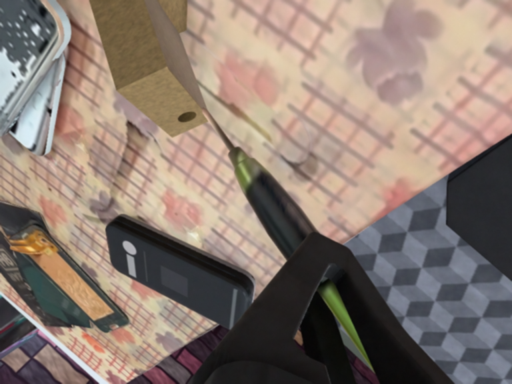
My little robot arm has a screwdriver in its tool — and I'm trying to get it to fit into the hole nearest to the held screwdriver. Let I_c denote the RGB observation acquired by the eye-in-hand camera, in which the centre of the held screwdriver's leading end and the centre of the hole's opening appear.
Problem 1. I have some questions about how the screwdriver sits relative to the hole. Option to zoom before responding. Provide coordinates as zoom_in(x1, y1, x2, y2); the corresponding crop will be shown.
zoom_in(120, 50, 250, 180)
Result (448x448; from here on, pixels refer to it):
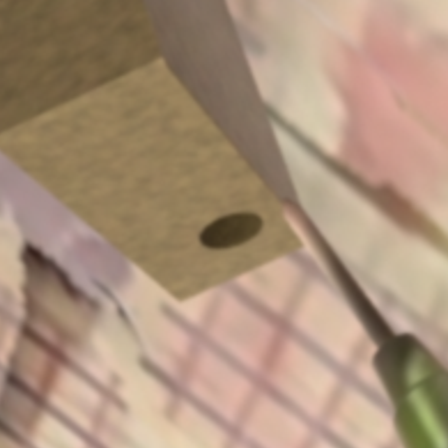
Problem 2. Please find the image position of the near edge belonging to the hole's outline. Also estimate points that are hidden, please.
[225, 215]
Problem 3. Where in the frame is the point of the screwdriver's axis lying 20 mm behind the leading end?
[365, 312]
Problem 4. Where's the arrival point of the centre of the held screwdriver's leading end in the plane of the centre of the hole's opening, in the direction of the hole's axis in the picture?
[279, 186]
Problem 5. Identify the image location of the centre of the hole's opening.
[231, 231]
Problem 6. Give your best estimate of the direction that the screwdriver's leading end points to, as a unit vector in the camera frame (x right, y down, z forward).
[-0.51, -0.72, 0.47]
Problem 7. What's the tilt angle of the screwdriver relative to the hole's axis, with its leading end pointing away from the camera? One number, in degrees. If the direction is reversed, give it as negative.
14
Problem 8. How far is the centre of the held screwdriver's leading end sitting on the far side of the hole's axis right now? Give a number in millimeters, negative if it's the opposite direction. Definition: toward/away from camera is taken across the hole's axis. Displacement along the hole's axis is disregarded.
-6
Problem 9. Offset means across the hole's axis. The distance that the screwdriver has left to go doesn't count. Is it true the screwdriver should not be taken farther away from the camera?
No
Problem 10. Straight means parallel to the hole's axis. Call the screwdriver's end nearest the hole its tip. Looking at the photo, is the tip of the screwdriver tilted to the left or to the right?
To the left.
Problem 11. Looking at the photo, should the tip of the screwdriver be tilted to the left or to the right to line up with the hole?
To the right.
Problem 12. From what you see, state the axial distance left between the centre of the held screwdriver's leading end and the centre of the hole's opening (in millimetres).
2 mm
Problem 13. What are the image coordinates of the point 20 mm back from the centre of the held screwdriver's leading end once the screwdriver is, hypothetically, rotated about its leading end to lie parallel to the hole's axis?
[338, 347]
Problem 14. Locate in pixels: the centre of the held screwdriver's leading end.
[284, 200]
